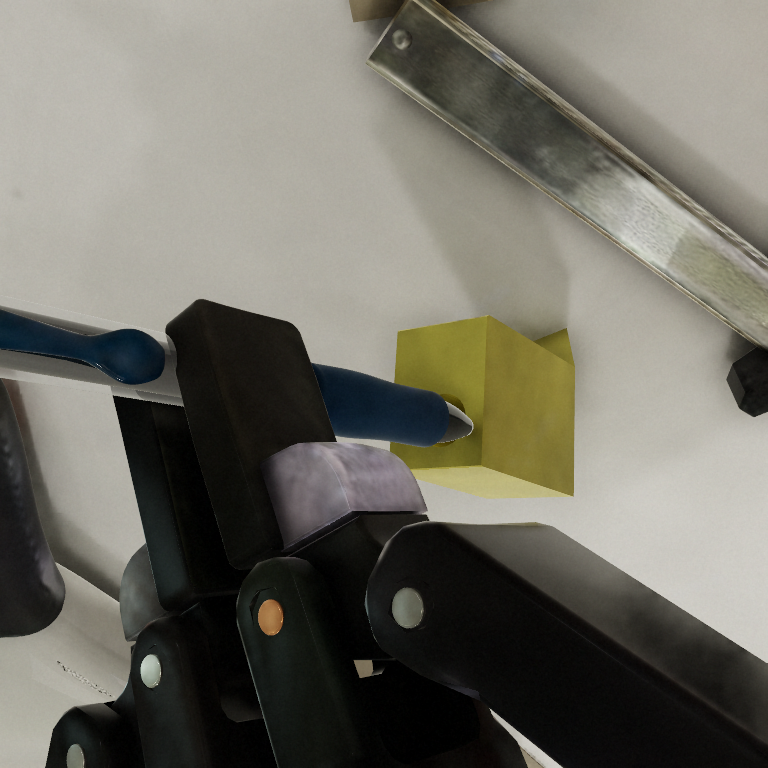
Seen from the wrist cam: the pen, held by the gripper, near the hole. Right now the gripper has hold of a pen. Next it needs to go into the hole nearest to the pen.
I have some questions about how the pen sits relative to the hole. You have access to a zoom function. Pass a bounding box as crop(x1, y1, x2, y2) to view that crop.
crop(270, 320, 510, 560)
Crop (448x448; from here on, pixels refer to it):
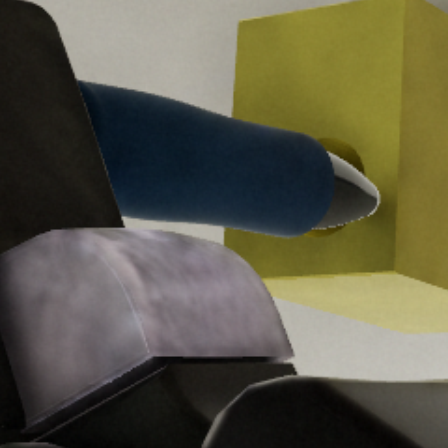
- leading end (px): (365, 199)
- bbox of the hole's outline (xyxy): [279, 137, 365, 237]
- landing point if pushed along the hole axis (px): (369, 201)
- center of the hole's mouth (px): (321, 187)
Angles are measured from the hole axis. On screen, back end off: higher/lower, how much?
Lower, 5°
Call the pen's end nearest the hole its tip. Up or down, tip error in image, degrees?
Up 5°
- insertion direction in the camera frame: [0.60, 0.24, 0.76]
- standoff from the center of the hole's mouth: 0.09 cm
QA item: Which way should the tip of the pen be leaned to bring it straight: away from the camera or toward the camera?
The tip should be leaned 3° toward the camera.
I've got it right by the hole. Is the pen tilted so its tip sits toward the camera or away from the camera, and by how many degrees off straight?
Tip away from the camera, 3°
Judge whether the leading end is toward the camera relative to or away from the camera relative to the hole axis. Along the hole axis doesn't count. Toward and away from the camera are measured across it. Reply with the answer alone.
toward
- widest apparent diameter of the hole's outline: 102 px
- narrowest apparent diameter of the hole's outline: 82 px
